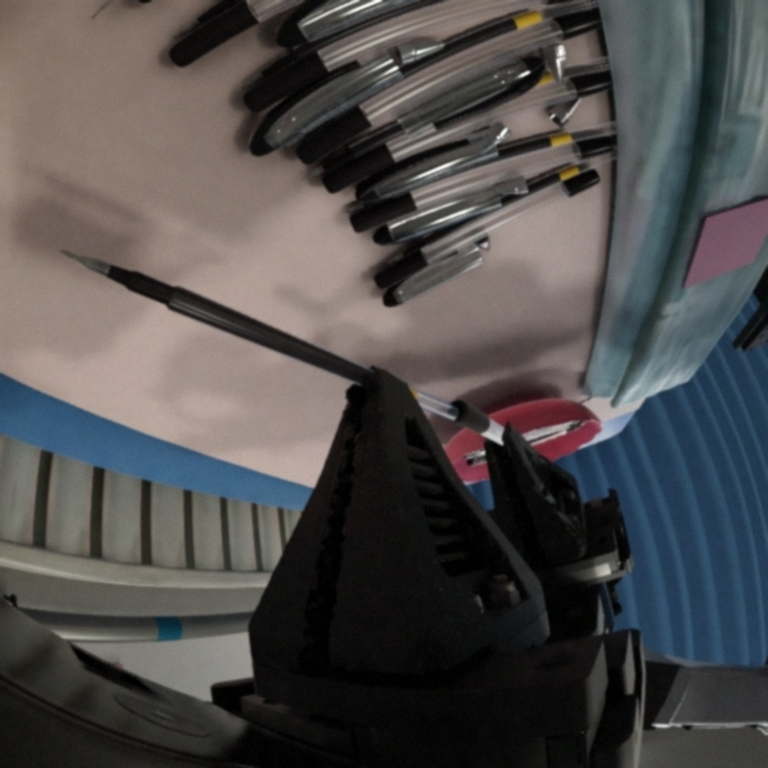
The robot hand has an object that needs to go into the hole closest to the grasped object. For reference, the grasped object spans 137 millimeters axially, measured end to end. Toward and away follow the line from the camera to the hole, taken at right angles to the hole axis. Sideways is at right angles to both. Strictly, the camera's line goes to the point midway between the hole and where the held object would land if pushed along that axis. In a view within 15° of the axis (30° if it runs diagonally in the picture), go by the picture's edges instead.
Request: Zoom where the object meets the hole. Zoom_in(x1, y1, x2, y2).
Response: zoom_in(400, 360, 500, 460)
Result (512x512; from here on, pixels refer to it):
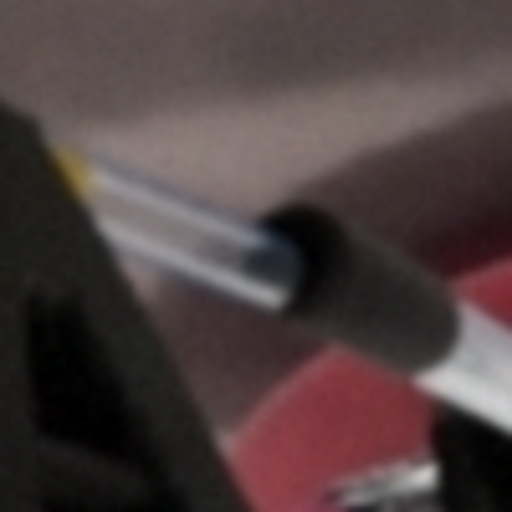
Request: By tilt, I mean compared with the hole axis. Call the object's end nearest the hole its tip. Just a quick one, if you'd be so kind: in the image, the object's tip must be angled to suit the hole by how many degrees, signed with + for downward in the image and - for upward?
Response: +4°
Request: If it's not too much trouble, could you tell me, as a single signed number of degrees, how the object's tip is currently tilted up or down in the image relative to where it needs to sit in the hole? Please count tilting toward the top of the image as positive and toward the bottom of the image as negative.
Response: +4°
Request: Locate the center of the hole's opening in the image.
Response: [288, 254]
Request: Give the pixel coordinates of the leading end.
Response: [270, 271]
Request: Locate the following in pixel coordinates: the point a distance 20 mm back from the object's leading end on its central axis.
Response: [143, 219]
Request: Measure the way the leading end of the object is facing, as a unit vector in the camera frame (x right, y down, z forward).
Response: [0.59, 0.25, 0.77]
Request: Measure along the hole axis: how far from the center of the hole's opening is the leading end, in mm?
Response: 1.3 mm
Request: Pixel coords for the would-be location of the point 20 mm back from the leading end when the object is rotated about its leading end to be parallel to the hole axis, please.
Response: [142, 196]
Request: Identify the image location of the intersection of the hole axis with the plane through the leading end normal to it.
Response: [281, 250]
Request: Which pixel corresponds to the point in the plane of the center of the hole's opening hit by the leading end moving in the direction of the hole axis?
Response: [277, 276]
